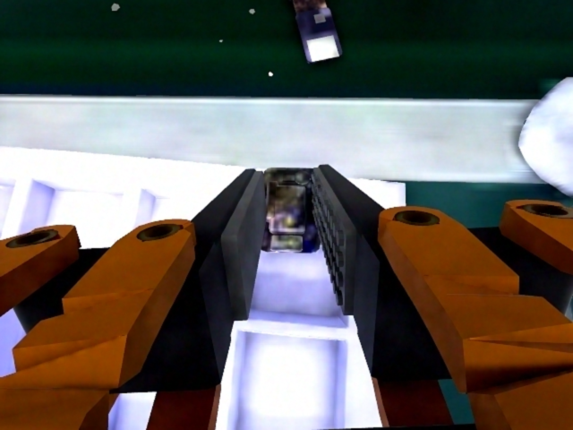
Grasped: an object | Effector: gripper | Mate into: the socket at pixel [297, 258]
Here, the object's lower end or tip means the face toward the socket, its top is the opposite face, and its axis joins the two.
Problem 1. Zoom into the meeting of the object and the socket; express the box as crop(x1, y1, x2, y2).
crop(160, 40, 490, 370)
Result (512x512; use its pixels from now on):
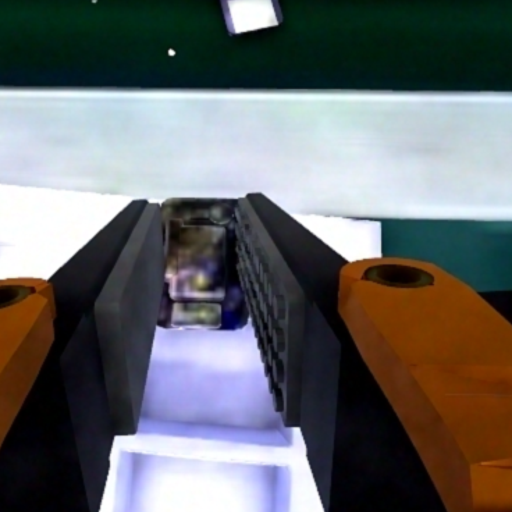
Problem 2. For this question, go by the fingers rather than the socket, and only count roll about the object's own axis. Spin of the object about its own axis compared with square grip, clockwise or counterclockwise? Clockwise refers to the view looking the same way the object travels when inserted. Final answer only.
clockwise
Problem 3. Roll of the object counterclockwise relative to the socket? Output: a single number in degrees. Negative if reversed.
3.0
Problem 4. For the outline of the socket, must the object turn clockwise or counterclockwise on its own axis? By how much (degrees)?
clockwise, 3.0°
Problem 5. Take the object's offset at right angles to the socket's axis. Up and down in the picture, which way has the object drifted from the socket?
Up
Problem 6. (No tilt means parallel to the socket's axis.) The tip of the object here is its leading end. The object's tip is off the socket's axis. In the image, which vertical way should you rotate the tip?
Up
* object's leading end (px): (202, 261)
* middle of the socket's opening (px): (213, 338)
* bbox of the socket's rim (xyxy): [121, 239, 299, 447]
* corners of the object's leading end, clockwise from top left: (160, 199), (247, 200), (248, 331), (151, 329)
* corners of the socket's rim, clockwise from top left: (142, 239), (299, 251), (292, 447), (121, 431)
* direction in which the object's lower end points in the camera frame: [0.03, 0.33, 0.94]
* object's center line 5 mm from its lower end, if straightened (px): (201, 257)
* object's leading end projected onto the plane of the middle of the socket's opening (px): (202, 265)
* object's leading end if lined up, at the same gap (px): (214, 337)
